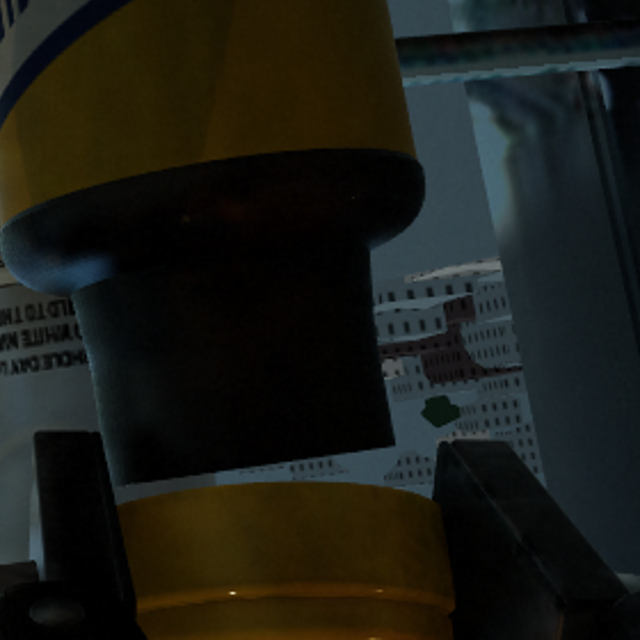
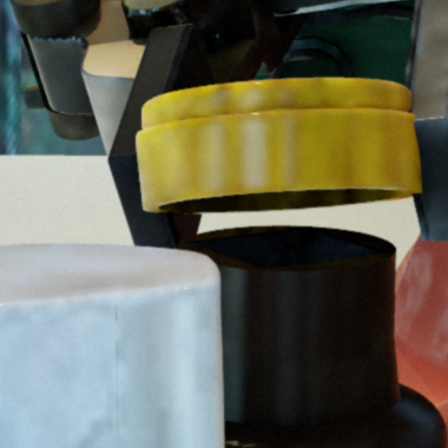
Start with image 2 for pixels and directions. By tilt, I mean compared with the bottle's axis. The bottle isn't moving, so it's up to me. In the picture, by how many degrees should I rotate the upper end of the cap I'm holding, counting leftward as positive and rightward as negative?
-4°
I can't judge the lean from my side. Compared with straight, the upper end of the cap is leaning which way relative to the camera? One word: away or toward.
away
